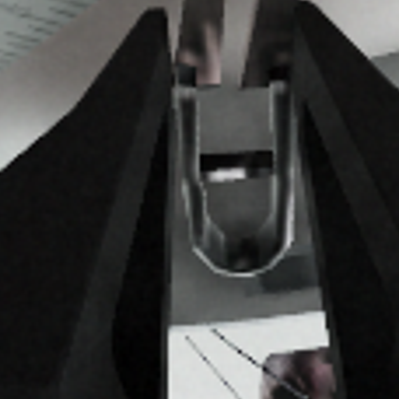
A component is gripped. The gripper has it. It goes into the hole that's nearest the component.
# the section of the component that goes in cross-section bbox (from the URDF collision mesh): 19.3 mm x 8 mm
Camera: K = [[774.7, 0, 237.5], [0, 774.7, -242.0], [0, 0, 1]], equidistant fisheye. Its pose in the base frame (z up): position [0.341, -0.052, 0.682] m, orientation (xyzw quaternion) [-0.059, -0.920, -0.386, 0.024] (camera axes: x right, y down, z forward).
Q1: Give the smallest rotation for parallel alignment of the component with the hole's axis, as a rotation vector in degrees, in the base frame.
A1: [-20, -4, 16]

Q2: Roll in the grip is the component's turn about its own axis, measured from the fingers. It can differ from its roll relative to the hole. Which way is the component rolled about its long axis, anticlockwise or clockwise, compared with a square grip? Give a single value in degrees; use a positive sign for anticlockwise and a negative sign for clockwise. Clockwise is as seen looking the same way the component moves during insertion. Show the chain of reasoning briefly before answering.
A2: Across its leading end, its midline runs from (223, 261) to (259, 259)
Square in the fingers, that would run from (223, 261) to (259, 259)
So it's rolled about 0°
Final answer: 0

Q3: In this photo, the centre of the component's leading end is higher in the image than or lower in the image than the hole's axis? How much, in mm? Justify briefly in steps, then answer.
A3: Leading end at (241, 260), hole at (290, 268)
Gap along the axis ≈ 4.5 mm
Pushed straight in, it lands at (246, 262)
Its miss has a component of 7.9 px toward the top of the picture
Scale that way ≈ 4.29 px/mm
Offset = 7.9 / 4.29 = 1.8 mm
Final answer: Higher, 1.8 mm

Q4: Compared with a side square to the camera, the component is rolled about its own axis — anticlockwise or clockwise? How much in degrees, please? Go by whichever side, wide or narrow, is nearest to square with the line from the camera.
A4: Anticlockwise, 3°

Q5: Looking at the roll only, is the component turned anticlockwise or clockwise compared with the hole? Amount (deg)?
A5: Anticlockwise, 1°

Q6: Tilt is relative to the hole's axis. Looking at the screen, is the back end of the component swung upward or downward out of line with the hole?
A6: upward

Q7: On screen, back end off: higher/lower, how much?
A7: Higher, 21°

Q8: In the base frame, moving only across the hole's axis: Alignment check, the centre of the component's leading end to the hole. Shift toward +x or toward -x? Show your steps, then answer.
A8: Move to the right ≈ 9.8 mm, along [-0.98, -0.18, 0.09]
Move toward the bottom of the picture ≈ 1.8 mm, along [0.09, 0.02, 1.00]
x: 9.8 × -0.98 + 1.8 × 0.09 = -9.4 mm
Final answer: -x

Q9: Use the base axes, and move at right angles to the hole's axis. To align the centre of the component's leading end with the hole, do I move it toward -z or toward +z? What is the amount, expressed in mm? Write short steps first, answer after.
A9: Move to the right ≈ 9.8 mm, along [-0.98, -0.18, 0.09]
Move toward the bottom of the picture ≈ 1.8 mm, along [0.09, 0.02, 1.00]
z: 9.8 × 0.09 + 1.8 × 1.0 = 2.7 mm
Final answer: +z, 2.7 mm

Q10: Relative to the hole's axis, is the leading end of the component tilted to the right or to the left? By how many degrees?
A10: Left, 14°

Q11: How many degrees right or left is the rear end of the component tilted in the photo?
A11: 14° right.

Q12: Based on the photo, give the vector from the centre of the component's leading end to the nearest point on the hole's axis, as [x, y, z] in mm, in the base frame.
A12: [-9.4, -1.7, 2.8]

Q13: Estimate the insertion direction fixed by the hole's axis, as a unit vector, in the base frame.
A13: [-0.18, 0.98, 0.00]

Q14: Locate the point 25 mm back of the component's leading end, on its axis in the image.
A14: (241, 203)

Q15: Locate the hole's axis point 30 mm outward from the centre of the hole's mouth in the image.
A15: (256, 255)
